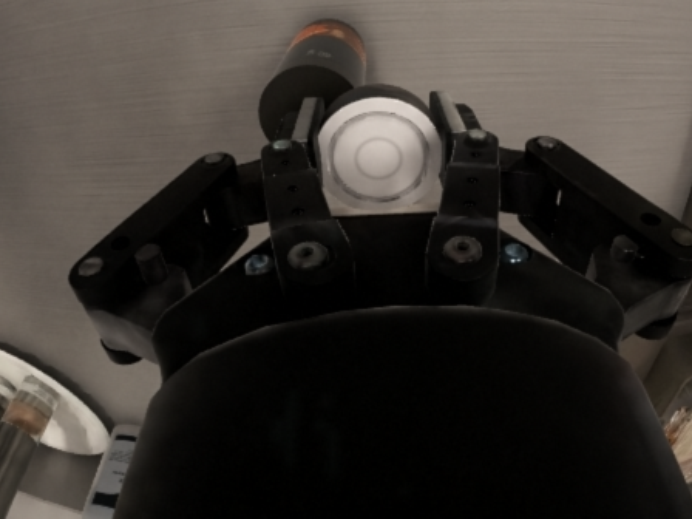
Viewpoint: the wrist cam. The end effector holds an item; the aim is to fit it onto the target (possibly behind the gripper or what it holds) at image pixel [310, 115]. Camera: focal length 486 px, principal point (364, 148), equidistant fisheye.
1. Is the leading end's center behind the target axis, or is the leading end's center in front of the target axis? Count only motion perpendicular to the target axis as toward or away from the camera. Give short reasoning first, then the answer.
Leading end at (378, 141), target at (310, 115)
Gap along the axis ≈ 22.6 mm
Pushed straight on, it lands at (377, 114)
Its miss has a component of 10.1 px toward the viewer
Scale that way ≈ 2.43 px/mm
Offset = 10.1 / 2.43 = 4.2 mm
Final answer: in front
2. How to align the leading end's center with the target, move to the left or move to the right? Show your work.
Leading end at (378, 141), target at (310, 115)
Gap along the axis ≈ 22.6 mm
Pushed straight on, it lands at (377, 114)
Its miss has a component of 66.4 px to the right
Scale that way ≈ 2.65 px/mm
Offset = 66.4 / 2.65 = 25.1 mm
Final answer: left
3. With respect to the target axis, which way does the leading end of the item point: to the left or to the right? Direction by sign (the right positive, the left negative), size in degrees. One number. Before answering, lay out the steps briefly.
Leading end at (378, 141)
10 mm back along its center line: (378, 155)
If it were straight, that would be at (378, 155)
The difference has a component of 0.1 px to the left
At about 3.15 px/mm, that's 0.1 / 3.15 = 0.0 mm
Its tail end leans asin(0.0 / 10) = 0° that way
Final answer: 0
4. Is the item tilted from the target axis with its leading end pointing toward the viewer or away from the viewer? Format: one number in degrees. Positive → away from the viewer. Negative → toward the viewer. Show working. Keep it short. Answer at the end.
Leading end at (378, 141)
10 mm back along its center line: (378, 155)
If it were straight, that would be at (378, 155)
The difference has a component of 0.0 px away from the viewer
At about 2.8 px/mm, that's 0.0 / 2.8 = 0.0 mm
Its tail end leans asin(0.0 / 10) = 0° that way
Final answer: 0
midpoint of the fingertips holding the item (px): (376, 116)
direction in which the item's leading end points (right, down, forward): [0.02, -0.46, 0.89]
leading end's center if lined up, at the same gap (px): (302, 142)
